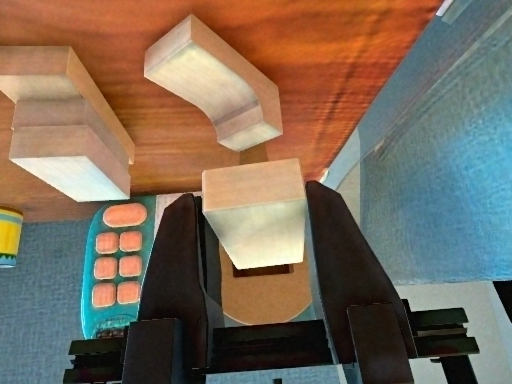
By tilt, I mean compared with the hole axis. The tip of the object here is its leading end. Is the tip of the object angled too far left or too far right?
Too far right
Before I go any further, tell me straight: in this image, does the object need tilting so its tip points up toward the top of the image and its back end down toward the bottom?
Yes
